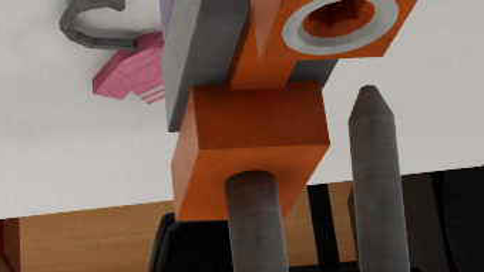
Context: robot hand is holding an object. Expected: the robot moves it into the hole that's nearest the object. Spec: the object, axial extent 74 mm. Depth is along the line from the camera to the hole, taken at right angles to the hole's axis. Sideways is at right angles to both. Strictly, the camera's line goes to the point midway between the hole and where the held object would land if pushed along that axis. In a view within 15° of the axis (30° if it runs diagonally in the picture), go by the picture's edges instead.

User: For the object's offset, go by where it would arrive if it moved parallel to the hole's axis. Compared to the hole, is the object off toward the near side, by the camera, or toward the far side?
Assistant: Toward the far side, 7 mm.

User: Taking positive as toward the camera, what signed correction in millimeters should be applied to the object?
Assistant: +7 mm

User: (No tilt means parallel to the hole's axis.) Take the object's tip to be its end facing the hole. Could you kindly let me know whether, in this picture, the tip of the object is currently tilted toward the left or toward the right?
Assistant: The tip is tilted toward the right.

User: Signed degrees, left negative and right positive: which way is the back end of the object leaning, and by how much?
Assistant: -4°

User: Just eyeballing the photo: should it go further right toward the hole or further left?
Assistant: It should go further left.

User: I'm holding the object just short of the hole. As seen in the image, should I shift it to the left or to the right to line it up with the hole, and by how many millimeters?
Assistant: To the left, 2 mm

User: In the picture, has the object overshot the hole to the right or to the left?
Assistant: It has overshot to the right.
